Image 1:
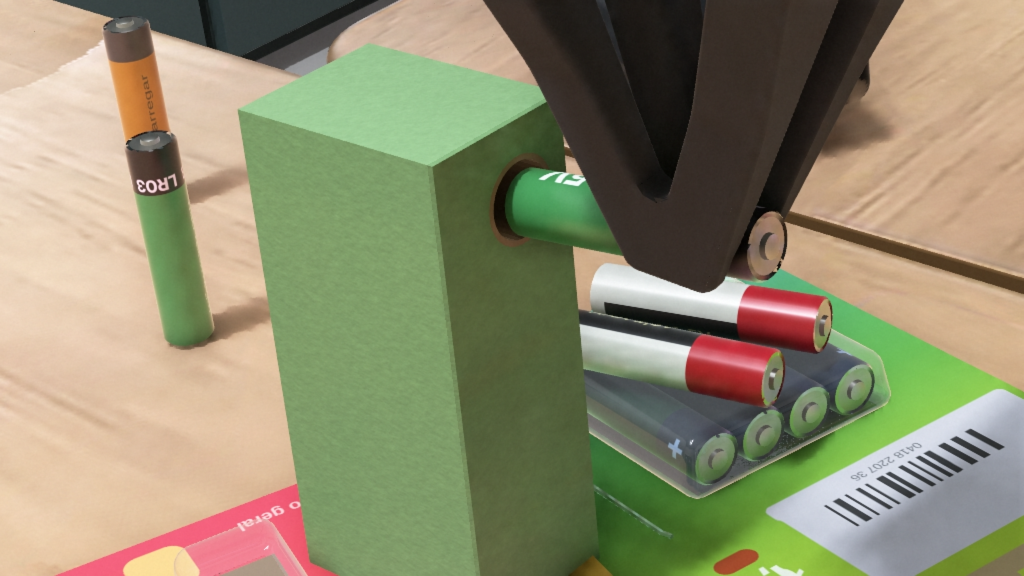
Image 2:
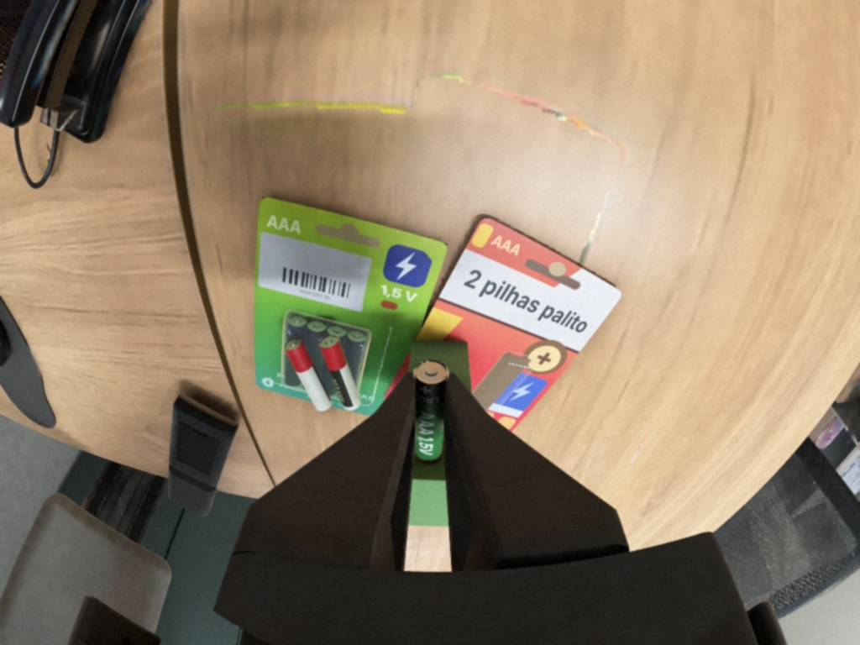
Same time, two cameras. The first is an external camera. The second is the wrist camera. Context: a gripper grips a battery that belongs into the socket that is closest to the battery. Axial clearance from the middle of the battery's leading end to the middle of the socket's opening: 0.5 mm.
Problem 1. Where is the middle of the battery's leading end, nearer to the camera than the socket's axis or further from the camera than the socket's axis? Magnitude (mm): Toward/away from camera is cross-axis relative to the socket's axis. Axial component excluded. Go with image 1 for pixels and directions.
0 mm

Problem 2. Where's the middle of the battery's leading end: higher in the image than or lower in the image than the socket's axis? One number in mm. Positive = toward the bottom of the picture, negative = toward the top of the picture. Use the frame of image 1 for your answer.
0

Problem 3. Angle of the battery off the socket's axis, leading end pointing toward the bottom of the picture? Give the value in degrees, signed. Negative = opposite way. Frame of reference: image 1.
5

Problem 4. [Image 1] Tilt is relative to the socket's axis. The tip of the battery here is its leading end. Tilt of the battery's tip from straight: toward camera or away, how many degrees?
Away, 2°

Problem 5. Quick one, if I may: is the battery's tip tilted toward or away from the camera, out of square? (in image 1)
Away
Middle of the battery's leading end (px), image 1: (525, 201)
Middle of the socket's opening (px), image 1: (521, 199)
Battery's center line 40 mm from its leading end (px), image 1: (747, 242)
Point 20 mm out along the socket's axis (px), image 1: (628, 231)
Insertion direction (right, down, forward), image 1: [-0.76, -0.25, 0.60]
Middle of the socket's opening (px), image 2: (429, 451)
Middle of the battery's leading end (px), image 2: (428, 449)
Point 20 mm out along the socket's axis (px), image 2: (431, 416)
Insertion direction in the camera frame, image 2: [-0.04, 0.83, 0.56]
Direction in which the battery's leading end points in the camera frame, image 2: [-0.02, 0.77, 0.64]
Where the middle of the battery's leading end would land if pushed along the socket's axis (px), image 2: (428, 450)
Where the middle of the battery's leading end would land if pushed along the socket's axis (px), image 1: (522, 200)

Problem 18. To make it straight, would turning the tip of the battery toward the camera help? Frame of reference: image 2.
Yes

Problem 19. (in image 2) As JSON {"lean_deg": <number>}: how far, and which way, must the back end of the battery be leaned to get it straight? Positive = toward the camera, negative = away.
{"lean_deg": -5}
